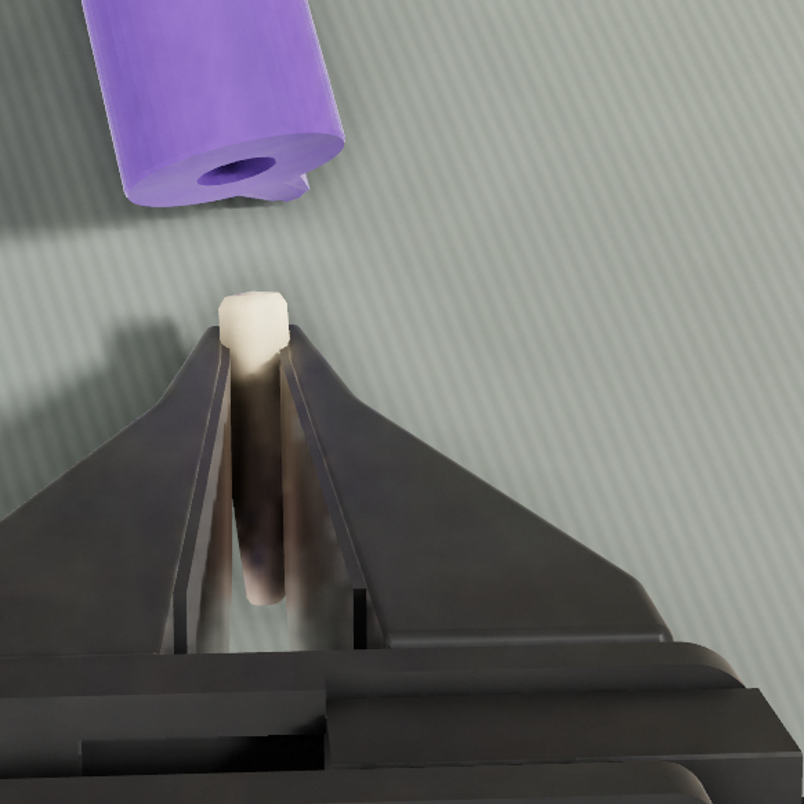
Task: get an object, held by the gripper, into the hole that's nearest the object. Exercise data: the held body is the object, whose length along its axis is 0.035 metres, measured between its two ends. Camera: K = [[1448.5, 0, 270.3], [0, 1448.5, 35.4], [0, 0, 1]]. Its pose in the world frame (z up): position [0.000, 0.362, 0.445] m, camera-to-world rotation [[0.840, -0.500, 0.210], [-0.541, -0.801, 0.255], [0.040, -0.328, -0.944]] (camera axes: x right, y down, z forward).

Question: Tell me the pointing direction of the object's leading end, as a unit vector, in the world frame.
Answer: [0.47, 0.87, 0.11]
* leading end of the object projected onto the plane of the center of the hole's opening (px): (225, 185)
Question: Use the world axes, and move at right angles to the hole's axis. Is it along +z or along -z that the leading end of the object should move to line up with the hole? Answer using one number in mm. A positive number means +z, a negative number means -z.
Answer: 6.1
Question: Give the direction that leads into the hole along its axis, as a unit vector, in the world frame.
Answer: [0.32, 0.95, 0.00]
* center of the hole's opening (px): (236, 171)
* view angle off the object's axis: 87.4 degrees
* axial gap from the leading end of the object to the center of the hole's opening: 13.2 mm
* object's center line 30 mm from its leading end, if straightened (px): (315, 549)
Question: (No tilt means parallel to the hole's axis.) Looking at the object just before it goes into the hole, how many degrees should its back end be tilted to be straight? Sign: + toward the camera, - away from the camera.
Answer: +5.8°
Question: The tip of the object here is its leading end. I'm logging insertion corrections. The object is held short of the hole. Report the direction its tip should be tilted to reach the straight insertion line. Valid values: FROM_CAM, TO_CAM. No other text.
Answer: FROM_CAM
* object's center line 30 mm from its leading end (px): (269, 555)
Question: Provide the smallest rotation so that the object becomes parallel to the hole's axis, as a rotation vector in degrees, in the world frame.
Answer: [-6, 2, 10]
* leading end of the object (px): (251, 291)
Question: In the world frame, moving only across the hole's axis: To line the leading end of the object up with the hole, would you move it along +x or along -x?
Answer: +x
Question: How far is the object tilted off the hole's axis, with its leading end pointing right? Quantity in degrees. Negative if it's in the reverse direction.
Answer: 10.2
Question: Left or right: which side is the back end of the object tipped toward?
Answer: Left
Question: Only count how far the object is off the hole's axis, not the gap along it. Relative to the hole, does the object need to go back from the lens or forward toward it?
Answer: Forward toward the lens, 6.0 mm.
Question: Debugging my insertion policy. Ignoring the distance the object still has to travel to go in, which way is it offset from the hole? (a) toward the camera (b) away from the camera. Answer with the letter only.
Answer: b
